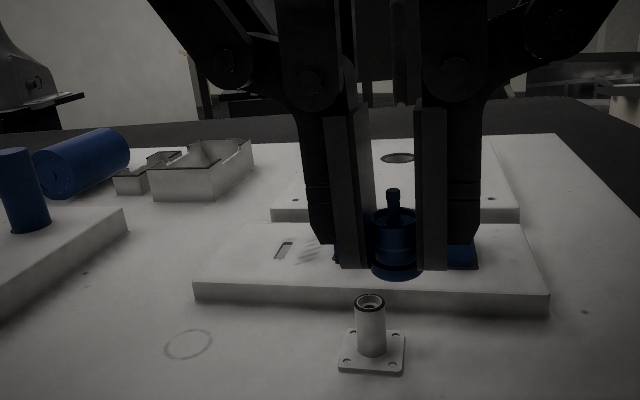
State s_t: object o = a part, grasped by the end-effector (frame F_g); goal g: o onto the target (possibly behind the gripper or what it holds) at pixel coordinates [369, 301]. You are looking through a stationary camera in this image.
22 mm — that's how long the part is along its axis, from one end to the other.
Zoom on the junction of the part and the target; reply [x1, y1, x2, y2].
[330, 180, 520, 370]
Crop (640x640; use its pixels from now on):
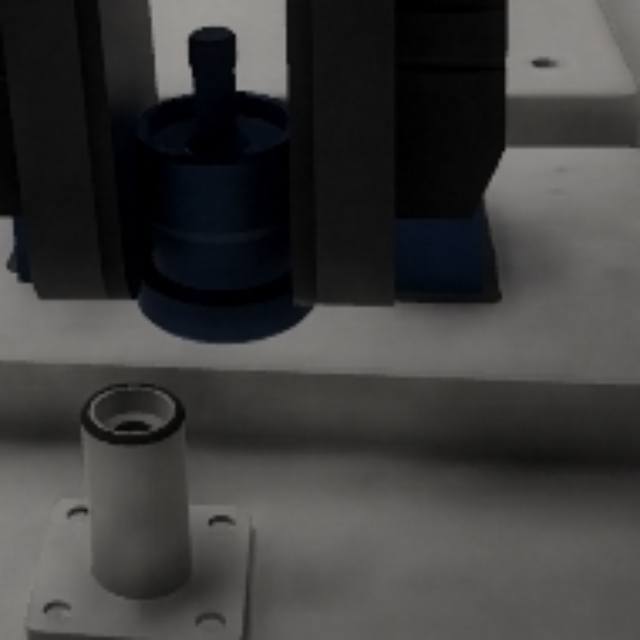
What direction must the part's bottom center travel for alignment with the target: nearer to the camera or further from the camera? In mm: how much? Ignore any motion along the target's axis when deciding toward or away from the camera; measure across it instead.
Further, 2 mm
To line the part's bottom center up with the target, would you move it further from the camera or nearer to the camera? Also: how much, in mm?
Further, 2 mm
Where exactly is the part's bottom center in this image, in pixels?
(226, 298)
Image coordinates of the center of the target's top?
(132, 409)
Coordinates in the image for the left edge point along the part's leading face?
(136, 302)
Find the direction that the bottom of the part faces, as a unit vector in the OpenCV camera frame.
[0.11, 0.92, 0.37]
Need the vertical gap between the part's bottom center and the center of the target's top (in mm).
11 mm
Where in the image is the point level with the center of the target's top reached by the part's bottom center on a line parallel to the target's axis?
(231, 423)
